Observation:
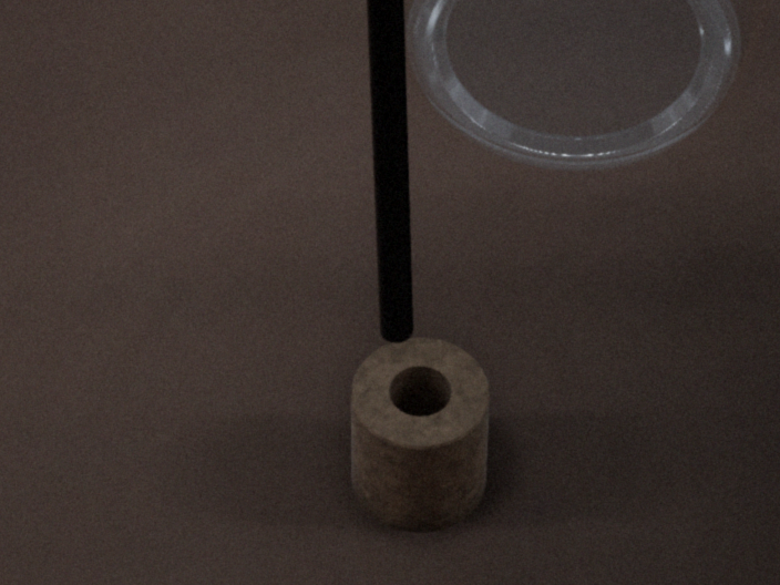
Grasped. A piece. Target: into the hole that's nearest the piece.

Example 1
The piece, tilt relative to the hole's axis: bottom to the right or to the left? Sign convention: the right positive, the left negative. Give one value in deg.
2
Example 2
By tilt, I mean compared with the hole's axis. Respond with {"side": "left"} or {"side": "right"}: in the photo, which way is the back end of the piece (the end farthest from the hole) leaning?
{"side": "left"}
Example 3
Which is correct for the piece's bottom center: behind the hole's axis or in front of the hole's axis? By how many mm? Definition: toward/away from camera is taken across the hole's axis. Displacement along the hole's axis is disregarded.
1.7 mm behind
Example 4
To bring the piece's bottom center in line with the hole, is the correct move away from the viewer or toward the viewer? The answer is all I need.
toward
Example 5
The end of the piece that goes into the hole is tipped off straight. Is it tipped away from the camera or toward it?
toward
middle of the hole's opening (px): [420, 391]
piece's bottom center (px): [396, 330]
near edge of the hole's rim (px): [420, 416]
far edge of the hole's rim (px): [420, 366]
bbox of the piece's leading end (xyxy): [379, 317, 413, 343]
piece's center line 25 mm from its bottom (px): [393, 235]
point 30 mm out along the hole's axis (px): [422, 285]
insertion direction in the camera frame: [0.00, 0.60, 0.80]
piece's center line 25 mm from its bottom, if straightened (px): [397, 238]
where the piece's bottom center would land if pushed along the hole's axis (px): [396, 383]
